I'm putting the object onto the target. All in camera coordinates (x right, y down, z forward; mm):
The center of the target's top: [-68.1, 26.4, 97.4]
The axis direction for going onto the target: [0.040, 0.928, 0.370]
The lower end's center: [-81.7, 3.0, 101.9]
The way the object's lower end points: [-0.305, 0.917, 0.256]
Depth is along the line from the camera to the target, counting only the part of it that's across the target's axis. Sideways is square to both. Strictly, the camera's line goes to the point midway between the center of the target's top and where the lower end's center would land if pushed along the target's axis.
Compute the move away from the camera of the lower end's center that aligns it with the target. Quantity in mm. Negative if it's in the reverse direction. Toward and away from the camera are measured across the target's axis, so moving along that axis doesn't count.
-18

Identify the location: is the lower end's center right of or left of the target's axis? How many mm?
1 mm left

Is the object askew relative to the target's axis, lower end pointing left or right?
Left
